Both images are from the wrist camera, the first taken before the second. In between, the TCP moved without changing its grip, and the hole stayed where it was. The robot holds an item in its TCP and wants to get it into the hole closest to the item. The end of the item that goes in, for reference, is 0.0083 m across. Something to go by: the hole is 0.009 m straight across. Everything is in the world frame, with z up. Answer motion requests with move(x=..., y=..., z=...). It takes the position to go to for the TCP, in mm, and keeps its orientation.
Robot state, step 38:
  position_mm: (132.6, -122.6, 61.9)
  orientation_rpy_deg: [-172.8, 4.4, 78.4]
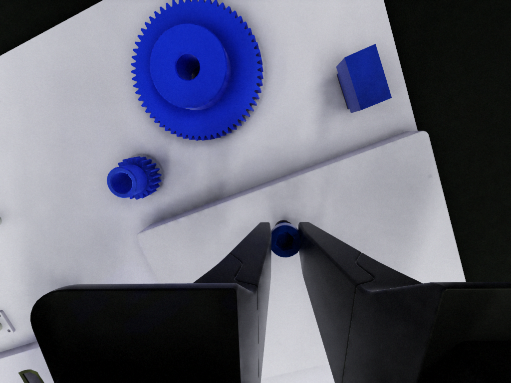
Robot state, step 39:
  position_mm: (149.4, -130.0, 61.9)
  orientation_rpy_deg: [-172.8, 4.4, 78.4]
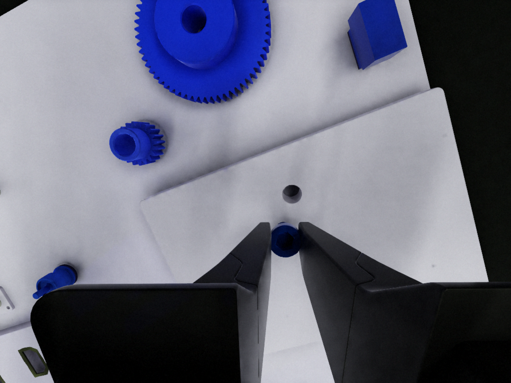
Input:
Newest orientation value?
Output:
[-172.8, 4.4, 78.4]
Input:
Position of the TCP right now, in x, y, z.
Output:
(149.4, -130.0, 61.9)
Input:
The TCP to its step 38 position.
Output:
move(x=132.6, y=-122.6, z=61.9)
